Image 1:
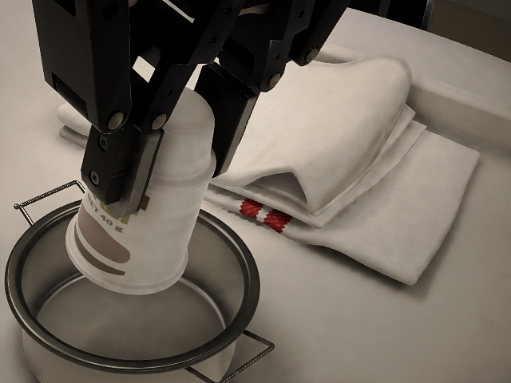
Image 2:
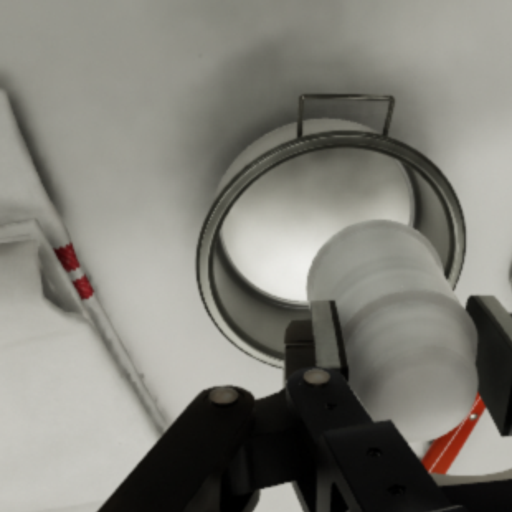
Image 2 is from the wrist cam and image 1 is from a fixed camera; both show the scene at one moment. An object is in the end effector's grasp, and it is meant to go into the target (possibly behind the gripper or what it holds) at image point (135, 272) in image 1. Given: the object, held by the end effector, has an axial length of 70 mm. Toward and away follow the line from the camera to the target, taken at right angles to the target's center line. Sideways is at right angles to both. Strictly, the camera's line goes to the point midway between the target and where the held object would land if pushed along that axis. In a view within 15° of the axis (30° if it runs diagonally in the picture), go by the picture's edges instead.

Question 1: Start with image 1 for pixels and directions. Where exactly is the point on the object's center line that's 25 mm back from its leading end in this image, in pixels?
(142, 200)
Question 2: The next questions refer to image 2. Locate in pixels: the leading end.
(375, 285)
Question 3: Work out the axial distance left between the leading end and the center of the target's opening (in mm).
20.3 mm
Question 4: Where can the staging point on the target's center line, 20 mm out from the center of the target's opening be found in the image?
(349, 295)
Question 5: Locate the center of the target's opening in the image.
(337, 265)
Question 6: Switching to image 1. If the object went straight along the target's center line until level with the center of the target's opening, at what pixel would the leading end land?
(124, 287)
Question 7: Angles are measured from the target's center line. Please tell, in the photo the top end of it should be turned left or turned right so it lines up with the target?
left
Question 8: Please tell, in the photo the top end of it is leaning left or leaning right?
right
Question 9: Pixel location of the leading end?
(126, 248)
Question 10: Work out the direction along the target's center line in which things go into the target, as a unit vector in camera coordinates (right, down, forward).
[-0.14, 0.78, 0.61]
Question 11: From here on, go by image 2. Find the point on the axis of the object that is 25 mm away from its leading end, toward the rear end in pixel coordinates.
(389, 318)
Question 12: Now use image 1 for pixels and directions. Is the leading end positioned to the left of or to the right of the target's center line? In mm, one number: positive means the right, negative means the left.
-3.8
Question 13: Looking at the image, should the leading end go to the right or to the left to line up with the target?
right
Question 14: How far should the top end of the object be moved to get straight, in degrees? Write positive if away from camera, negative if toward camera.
+2.9°
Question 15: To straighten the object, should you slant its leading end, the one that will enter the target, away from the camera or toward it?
toward
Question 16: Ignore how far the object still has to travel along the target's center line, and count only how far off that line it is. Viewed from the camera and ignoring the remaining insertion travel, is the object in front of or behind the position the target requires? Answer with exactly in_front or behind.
in_front
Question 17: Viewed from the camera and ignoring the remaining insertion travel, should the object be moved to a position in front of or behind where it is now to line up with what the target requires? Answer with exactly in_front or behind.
behind
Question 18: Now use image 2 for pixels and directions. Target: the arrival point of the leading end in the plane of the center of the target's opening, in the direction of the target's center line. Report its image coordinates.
(361, 255)
